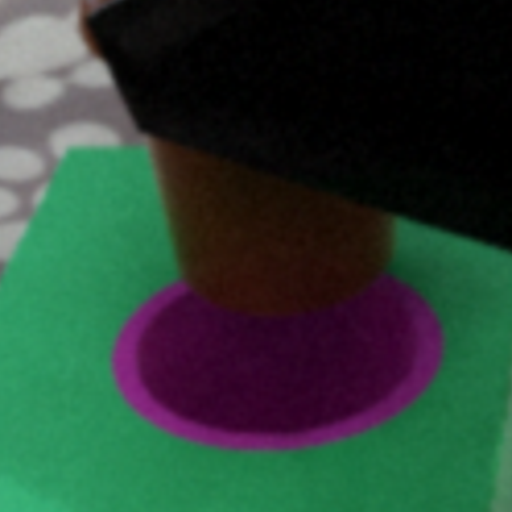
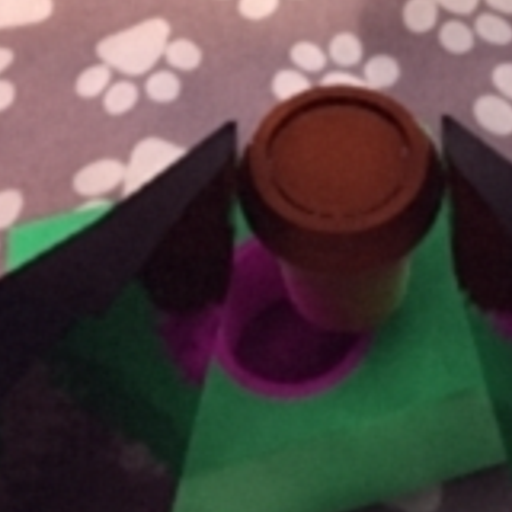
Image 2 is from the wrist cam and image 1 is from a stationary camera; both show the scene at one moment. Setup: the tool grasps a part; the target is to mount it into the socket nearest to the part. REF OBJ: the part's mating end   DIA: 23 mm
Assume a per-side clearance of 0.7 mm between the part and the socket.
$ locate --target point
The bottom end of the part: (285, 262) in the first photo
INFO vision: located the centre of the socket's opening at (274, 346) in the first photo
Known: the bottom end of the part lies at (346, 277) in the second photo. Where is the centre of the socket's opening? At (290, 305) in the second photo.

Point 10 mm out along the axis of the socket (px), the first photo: (266, 252)
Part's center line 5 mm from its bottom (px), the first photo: (281, 215)
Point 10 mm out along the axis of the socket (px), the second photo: (284, 272)
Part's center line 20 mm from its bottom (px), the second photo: (341, 203)
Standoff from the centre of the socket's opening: 2.1 mm
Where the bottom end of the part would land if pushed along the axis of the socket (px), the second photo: (347, 284)
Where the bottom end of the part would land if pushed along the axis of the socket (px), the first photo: (287, 281)

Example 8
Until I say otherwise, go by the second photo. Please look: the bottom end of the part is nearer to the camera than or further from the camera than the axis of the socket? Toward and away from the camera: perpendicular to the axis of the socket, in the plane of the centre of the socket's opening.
Further

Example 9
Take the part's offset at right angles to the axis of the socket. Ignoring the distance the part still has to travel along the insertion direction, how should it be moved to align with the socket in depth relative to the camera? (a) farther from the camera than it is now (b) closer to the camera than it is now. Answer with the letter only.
b

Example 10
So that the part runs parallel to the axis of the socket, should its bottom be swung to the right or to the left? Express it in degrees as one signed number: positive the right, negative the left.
1

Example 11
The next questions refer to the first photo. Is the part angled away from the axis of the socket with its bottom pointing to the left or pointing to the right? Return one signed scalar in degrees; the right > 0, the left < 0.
1
